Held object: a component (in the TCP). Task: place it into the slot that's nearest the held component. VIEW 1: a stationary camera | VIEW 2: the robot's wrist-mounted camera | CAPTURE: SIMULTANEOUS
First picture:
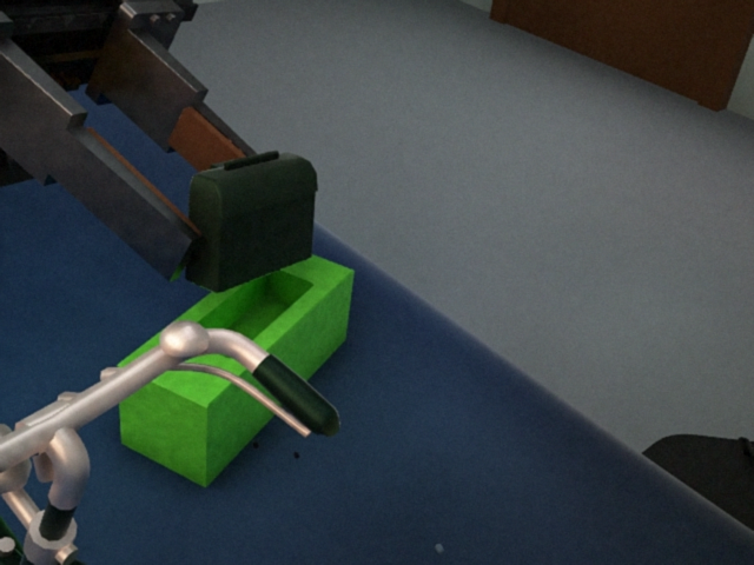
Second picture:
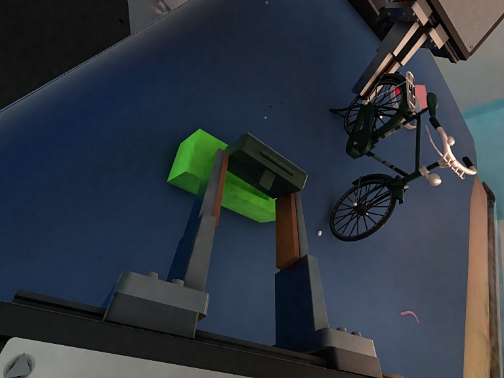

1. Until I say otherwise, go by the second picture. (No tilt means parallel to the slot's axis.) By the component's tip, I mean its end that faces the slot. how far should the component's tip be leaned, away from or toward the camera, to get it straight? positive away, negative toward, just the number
-10°

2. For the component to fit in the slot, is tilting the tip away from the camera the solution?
No

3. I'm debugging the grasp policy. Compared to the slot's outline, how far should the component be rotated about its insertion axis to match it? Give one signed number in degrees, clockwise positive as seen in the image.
-9°

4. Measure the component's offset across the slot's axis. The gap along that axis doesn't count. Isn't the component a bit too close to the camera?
Yes

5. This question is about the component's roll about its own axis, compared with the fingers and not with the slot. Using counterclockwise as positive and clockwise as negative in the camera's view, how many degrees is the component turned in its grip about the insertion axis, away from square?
-7°
